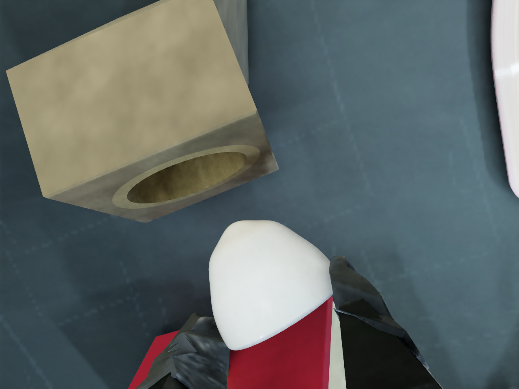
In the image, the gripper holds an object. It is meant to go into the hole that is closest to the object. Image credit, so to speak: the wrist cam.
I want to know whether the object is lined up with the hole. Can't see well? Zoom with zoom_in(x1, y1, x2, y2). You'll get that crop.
zoom_in(60, 50, 360, 350)
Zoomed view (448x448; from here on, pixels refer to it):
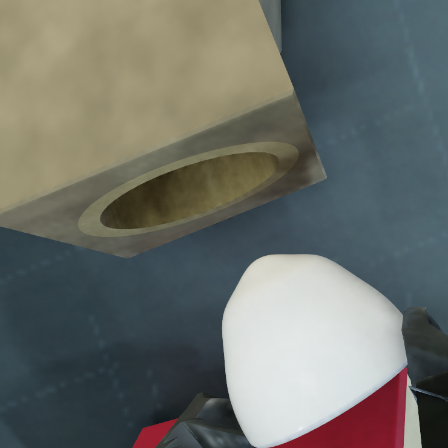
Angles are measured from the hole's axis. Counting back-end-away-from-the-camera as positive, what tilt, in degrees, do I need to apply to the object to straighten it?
-5 degrees
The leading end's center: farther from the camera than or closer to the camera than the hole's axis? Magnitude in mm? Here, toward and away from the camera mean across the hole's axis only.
Closer, 6.2 mm
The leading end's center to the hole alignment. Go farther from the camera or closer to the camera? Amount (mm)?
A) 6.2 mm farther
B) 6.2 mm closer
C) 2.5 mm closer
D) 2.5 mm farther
A
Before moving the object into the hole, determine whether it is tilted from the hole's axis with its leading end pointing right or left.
Left
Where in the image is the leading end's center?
x=257, y=259
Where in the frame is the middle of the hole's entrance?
x=192, y=193
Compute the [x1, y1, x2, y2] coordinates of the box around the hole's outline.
[100, 152, 279, 229]
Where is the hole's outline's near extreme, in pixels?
x=179, y=167
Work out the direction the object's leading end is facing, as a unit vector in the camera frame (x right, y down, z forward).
[-0.51, -0.85, 0.07]
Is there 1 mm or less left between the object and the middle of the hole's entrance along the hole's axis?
No
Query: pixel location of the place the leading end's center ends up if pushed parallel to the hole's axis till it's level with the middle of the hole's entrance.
x=225, y=173
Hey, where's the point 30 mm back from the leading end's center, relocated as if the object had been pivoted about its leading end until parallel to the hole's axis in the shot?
x=310, y=401
